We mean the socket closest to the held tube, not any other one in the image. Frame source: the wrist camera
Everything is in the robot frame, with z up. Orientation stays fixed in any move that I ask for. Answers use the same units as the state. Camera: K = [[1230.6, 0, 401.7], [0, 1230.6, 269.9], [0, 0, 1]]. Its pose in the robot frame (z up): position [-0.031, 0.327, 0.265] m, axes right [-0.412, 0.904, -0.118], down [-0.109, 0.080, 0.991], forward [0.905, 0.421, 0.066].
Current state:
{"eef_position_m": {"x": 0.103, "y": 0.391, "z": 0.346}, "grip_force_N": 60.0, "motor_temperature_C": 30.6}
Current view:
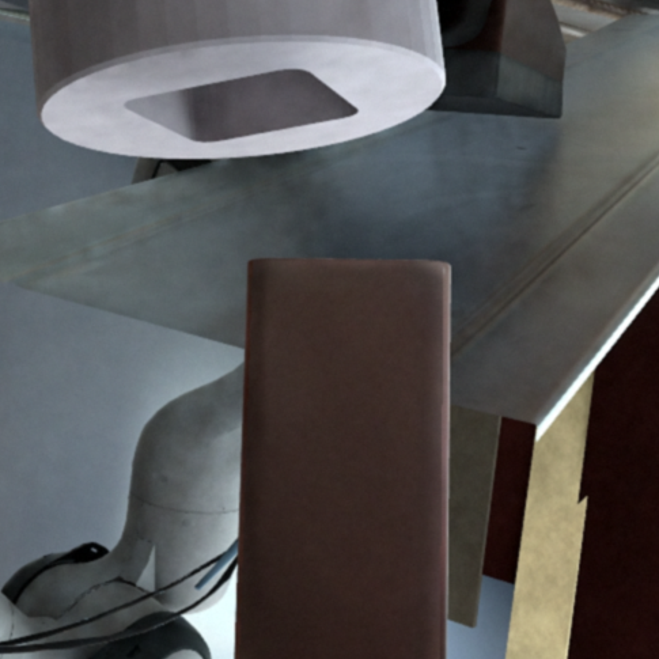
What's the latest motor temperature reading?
30.6 C

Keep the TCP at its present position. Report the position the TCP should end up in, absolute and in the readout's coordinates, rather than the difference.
{"x": 0.103, "y": 0.391, "z": 0.346}
